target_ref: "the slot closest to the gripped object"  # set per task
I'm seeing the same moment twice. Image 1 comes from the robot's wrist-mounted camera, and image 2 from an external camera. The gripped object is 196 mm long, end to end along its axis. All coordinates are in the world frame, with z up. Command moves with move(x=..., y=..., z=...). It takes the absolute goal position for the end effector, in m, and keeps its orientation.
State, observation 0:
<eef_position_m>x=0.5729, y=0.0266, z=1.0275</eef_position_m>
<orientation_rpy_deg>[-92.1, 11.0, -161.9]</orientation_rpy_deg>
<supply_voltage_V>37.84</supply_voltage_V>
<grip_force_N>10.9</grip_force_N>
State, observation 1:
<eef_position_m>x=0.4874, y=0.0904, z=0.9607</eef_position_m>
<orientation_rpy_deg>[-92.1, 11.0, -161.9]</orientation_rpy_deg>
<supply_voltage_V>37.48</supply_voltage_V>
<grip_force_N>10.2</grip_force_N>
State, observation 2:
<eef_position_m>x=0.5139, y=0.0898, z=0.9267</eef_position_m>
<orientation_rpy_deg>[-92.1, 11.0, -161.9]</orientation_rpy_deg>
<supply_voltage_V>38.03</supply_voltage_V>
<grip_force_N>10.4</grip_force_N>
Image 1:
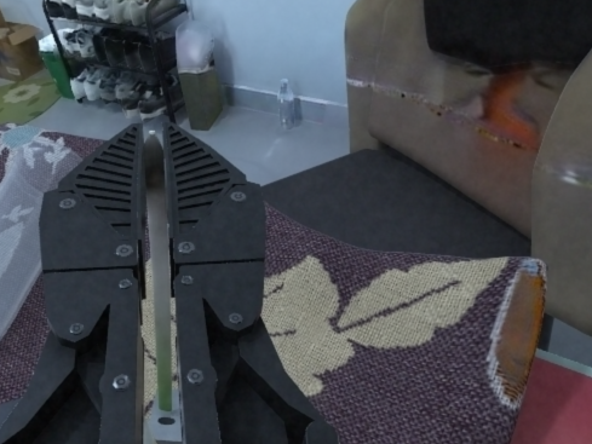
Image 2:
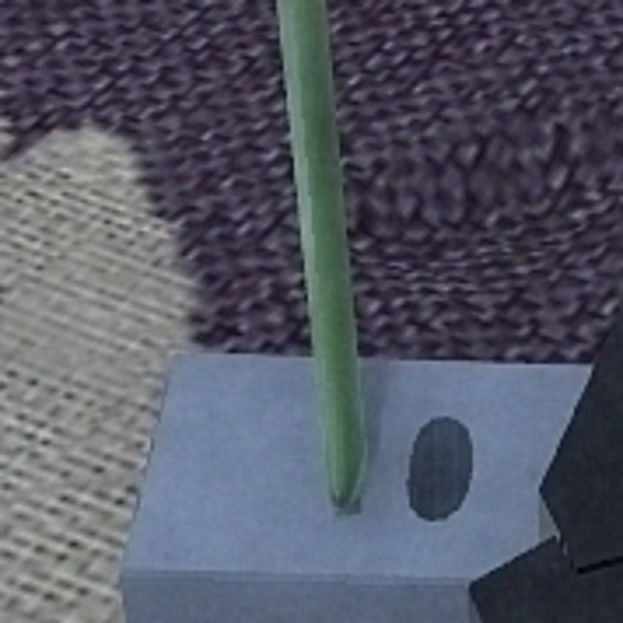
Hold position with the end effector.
move(x=0.5139, y=0.0898, z=0.9267)

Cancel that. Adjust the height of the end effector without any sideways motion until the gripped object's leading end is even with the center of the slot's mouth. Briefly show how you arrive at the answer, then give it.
Now at x=0.5139, y=0.0898, z=0.9267
Move by x=0.0000, y=0.0000, z=-0.0009
x: 0.5139 + 0.0000 = 0.5139
y: 0.0898 + 0.0000 = 0.0898
z: 0.9267 - 0.0009 = 0.9258
So: move(x=0.5139, y=0.0898, z=0.9258)

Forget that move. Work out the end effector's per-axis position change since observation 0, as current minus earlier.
x=-0.0590, y=0.0632, z=-0.1008
